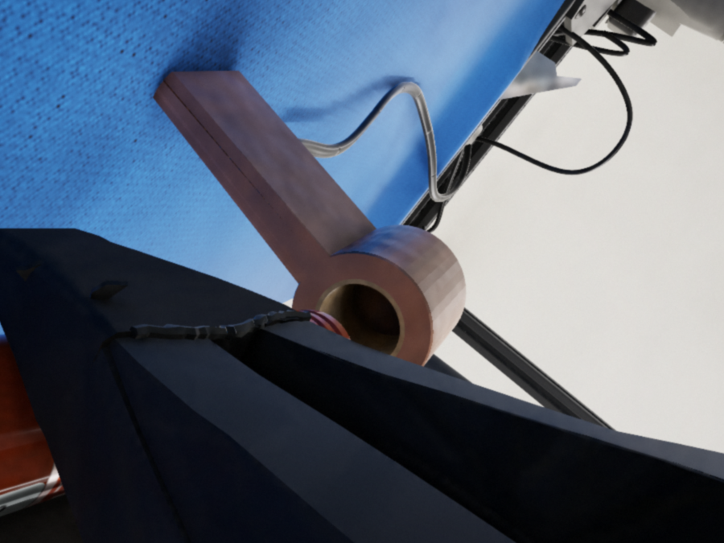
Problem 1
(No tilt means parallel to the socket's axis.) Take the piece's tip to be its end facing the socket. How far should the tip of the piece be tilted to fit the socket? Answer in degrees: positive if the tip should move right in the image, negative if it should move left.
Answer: -5.1°
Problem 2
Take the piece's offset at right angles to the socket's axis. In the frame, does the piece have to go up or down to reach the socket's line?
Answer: It has to go down in the frame.
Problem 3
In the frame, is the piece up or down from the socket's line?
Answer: It's up from the line in the frame.
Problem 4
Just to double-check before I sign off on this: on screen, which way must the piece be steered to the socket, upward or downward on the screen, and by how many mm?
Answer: Downward, 5.3 mm
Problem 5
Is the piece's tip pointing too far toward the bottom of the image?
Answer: Yes
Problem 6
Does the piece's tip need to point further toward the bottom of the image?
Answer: No
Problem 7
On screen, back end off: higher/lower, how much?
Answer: Higher, 13.8°
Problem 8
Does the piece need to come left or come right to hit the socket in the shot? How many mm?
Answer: Left, 3.8 mm
